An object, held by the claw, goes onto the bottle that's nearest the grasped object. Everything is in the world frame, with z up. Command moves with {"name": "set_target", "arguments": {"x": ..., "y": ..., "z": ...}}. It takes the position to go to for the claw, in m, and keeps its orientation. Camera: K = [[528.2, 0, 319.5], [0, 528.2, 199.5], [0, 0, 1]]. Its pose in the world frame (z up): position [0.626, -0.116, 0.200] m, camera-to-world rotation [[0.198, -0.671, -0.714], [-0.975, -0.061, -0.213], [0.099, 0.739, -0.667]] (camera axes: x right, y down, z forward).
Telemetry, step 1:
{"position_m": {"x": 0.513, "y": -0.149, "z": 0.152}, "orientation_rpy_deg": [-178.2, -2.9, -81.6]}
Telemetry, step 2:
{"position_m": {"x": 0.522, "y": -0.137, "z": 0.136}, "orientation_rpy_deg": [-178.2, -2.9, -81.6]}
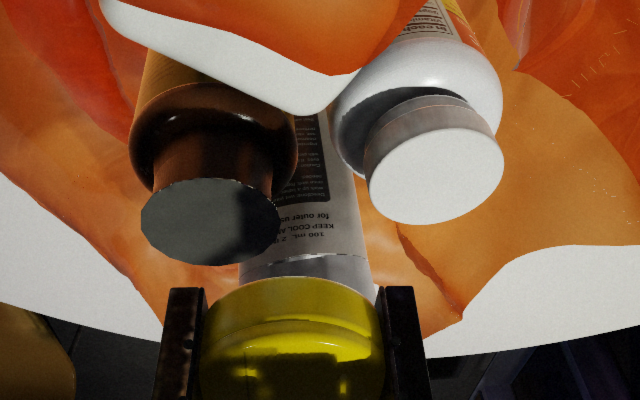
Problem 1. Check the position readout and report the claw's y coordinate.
-0.137 m
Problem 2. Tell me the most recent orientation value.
[-178.2, -2.9, -81.6]
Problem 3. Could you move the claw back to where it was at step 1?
{"name": "set_target", "arguments": {"x": 0.513, "y": -0.149, "z": 0.152}}
